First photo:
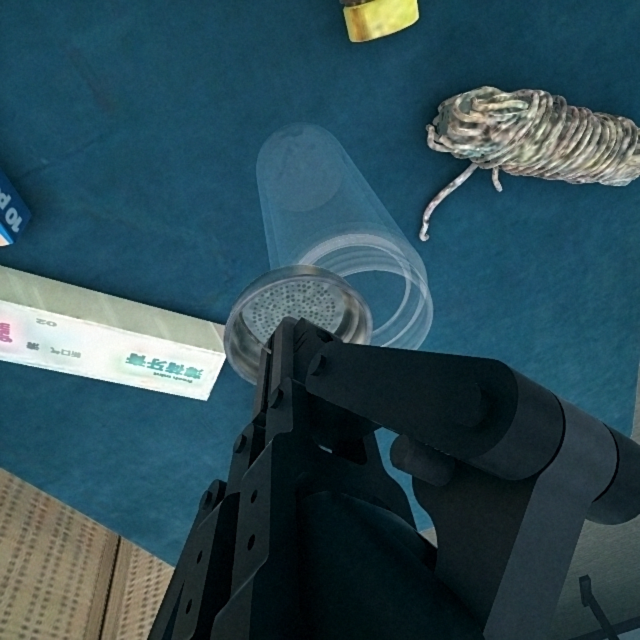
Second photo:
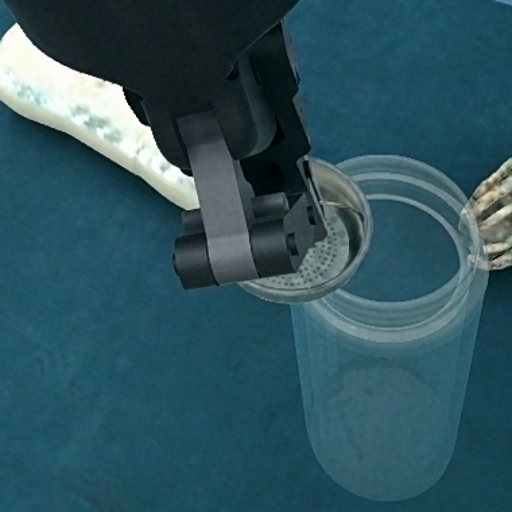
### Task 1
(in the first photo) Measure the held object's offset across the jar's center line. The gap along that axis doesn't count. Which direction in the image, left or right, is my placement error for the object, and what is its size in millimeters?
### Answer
Left, 24.1 mm
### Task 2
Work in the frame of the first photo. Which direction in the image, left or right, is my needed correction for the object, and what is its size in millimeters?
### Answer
Right, 24.1 mm
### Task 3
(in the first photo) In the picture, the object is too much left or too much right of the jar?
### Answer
Too much left
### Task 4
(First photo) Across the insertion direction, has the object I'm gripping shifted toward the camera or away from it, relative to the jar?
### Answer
It has shifted toward the camera.
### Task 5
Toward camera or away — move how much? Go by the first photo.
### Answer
19.8 mm away from the camera.
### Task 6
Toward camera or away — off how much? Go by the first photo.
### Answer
19.8 mm toward the camera.
